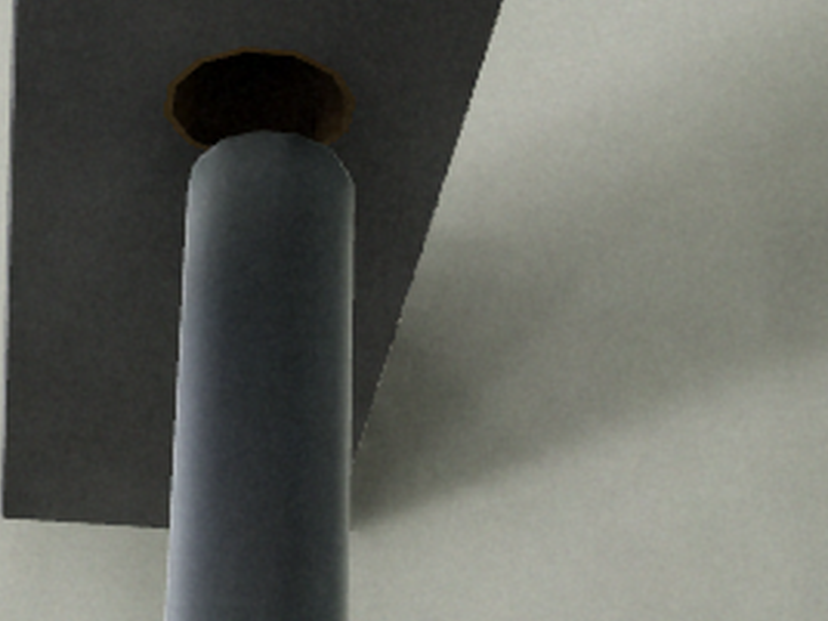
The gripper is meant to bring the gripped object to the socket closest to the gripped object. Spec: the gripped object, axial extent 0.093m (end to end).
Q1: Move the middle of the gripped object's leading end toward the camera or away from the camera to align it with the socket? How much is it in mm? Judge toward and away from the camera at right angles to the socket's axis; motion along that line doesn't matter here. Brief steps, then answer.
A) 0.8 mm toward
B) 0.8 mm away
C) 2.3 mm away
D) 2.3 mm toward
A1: Leading end at [271, 168], socket at [259, 107]
Gap along the axis ≈ 2.8 mm
Pushed straight in, it lands at [271, 130]
Its miss has a component of 22.9 px away from the camera
Scale that way ≈ 10.01 px/mm
Offset = 22.9 / 10.01 = 2.3 mm
Answer: D
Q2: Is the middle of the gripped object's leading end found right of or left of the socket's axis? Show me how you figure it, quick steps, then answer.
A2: Leading end at [271, 168], socket at [259, 107]
Gap along the axis ≈ 2.8 mm
Pushed straight in, it lands at [271, 130]
Its miss has a component of 12.6 px right
Scale that way ≈ 16.69 px/mm
Offset = 12.6 / 16.69 = 0.8 mm
Answer: Right
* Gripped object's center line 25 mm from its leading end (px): [258, 548]
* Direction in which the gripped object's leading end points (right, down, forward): [0.02, -0.89, 0.46]
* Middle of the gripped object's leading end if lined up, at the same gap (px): [259, 145]
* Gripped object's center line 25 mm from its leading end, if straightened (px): [264, 545]
